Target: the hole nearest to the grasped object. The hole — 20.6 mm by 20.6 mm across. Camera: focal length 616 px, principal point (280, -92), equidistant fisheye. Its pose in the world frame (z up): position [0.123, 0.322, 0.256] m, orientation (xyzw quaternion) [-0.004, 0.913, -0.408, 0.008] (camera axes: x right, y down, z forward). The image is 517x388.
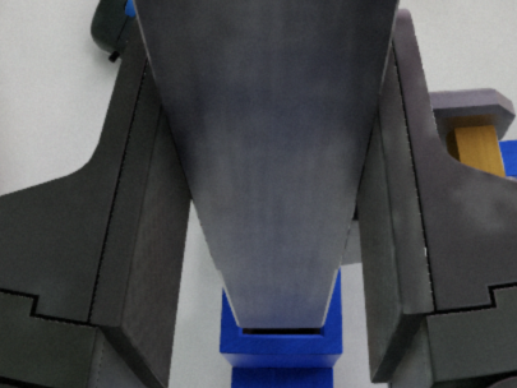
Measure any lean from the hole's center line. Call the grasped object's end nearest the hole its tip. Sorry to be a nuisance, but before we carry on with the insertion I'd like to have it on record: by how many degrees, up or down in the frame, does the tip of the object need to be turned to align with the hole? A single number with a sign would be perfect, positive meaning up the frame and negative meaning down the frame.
+2°
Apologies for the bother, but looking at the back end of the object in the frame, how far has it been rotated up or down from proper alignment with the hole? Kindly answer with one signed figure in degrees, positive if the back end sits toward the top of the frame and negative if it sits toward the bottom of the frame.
+2°
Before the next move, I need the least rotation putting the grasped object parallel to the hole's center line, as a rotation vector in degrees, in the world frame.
[-2, 0, 0]
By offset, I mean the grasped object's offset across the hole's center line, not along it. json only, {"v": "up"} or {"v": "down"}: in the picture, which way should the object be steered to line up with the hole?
{"v": "up"}
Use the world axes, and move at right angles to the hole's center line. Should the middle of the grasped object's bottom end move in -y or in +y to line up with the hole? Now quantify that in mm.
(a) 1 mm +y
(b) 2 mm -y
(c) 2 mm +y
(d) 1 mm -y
b
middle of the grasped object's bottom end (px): (280, 290)
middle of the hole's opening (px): (281, 299)
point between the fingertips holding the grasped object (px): (273, 65)
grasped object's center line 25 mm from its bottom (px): (279, 259)
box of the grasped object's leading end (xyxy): [237, 251, 324, 328]
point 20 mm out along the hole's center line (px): (280, 283)
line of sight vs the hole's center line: 12 deg
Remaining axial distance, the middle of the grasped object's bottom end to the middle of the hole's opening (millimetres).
Can't tell exactly when looking along the axis: probably 8 to 27 mm. A look from the side would help.
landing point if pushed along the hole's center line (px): (281, 305)
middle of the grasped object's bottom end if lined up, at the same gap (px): (280, 282)
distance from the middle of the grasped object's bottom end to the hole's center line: 2 mm
